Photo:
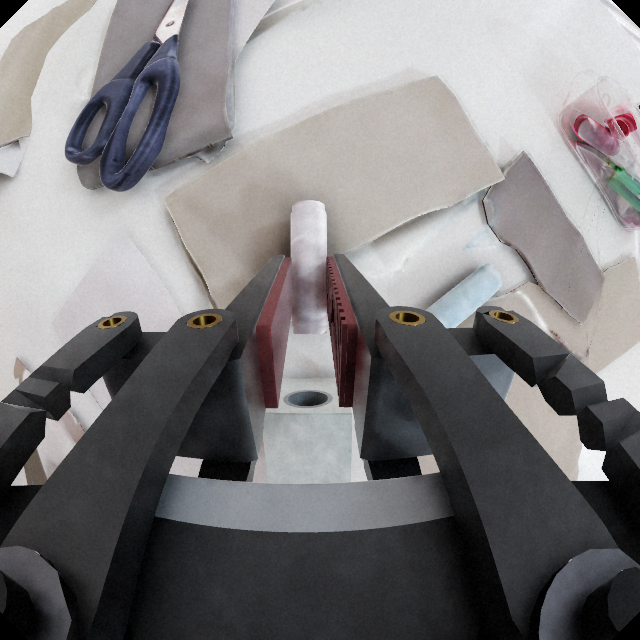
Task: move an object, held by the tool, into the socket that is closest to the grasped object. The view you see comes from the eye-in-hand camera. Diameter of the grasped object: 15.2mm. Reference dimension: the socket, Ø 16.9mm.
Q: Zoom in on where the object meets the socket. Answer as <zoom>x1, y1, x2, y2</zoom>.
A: <zoom>150, 180, 400, 430</zoom>
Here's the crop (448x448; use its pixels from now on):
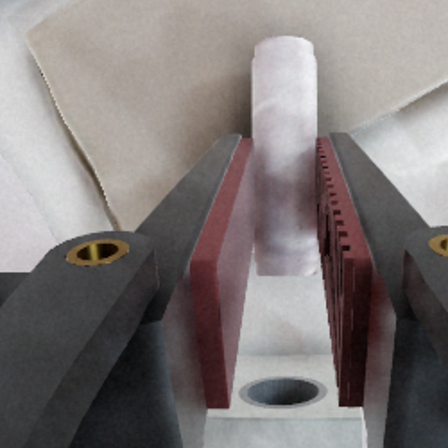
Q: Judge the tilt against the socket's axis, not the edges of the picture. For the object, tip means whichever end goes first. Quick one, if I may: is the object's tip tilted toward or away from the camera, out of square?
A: Toward
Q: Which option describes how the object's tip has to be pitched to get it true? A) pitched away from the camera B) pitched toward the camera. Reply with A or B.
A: A
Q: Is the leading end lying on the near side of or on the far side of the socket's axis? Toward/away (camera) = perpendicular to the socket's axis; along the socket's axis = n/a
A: far side
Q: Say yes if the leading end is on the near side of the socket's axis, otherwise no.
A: no
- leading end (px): [286, 274]
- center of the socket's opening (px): [283, 391]
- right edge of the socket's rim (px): [319, 389]
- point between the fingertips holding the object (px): [285, 183]
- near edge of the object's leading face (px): [286, 277]
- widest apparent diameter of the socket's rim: 72 px
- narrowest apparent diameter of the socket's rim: 27 px
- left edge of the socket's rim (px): [246, 392]
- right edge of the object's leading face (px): [316, 274]
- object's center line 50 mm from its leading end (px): [284, 64]
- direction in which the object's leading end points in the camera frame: [0.01, 1.00, 0.03]
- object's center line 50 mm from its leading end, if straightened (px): [281, 59]
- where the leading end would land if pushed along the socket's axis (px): [289, 383]
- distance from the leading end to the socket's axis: 5.5 mm
